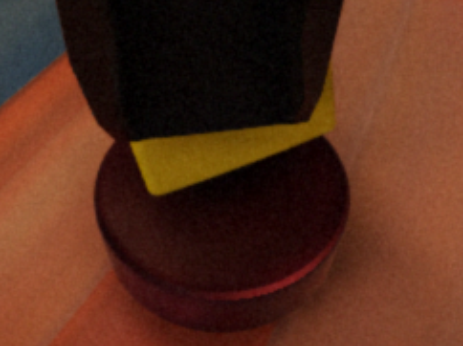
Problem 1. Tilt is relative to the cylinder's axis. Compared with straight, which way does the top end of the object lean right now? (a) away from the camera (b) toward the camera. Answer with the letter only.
a
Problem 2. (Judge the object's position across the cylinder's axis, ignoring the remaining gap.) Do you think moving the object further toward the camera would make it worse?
No
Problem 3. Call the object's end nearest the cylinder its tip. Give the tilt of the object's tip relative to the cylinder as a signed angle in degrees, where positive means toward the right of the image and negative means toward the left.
+10.9°
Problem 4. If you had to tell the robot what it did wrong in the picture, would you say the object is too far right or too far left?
I'd say it's too far left.
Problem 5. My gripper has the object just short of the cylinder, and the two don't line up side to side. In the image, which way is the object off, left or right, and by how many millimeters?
Left, 1 mm
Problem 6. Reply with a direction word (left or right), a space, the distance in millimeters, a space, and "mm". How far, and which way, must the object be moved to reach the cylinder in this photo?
right 1 mm
